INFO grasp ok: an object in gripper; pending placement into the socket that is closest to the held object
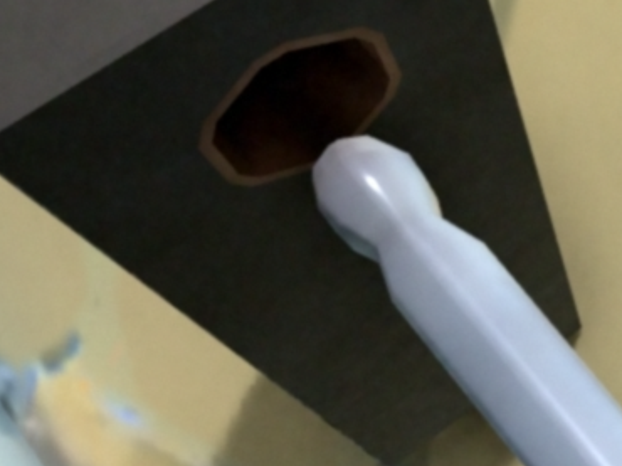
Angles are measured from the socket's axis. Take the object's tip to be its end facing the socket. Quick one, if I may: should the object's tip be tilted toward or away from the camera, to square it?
Toward
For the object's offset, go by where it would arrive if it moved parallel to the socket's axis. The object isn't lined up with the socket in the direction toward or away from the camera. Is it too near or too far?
Too far
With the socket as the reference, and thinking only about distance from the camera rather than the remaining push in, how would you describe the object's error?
Further from the camera than the target
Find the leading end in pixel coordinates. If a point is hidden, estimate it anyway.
[349, 165]
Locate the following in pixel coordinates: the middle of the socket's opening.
[305, 109]
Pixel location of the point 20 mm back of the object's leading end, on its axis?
[534, 389]
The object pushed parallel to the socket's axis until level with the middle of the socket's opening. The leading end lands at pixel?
[325, 135]
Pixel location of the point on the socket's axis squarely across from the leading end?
[330, 140]
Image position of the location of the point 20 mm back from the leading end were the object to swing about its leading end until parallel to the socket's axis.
[547, 406]
